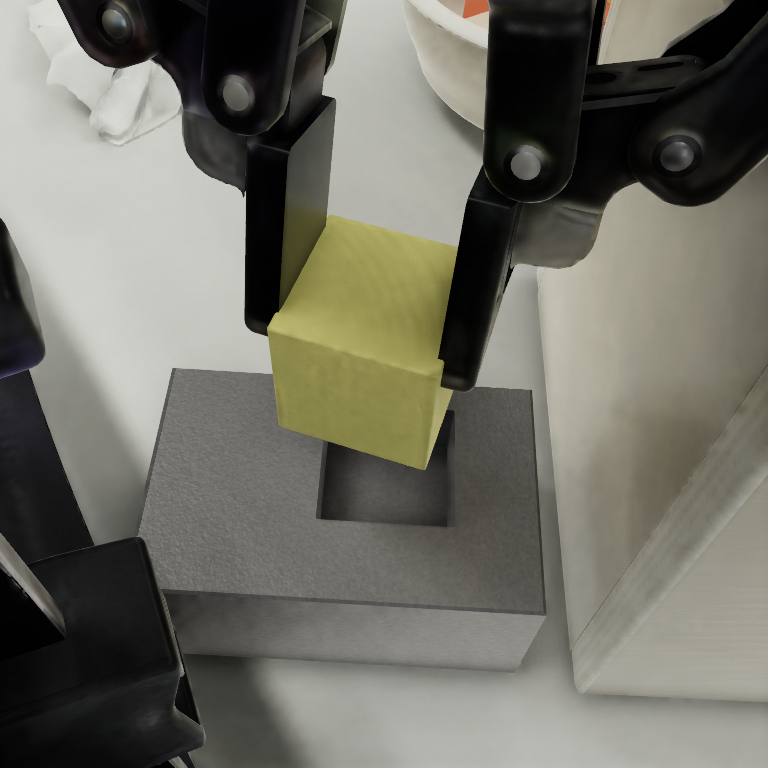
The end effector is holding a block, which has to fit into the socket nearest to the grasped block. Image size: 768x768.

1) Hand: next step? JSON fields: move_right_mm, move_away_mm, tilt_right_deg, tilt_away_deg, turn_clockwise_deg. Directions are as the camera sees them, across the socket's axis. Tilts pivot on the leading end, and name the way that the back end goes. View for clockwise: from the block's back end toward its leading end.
{"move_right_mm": 4.0, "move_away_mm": 2.6, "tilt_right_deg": 0, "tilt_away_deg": -1, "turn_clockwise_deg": -16}

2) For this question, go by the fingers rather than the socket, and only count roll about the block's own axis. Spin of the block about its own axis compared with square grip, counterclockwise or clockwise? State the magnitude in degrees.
0°

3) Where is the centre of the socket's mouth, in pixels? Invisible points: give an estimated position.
[388, 462]

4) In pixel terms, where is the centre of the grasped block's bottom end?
[375, 390]

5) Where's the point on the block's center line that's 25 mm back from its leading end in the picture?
[379, 307]

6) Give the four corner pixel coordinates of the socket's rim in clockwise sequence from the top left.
[327, 402], [454, 410], [455, 527], [315, 519]

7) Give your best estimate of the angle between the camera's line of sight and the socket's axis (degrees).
30°

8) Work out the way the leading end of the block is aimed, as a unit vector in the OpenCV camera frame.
[-0.04, 0.59, 0.81]

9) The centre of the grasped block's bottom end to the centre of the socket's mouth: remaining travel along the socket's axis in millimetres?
33.4 mm

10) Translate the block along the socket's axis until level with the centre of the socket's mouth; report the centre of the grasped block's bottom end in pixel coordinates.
[370, 470]

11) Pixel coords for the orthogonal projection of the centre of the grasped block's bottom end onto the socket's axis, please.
[395, 380]
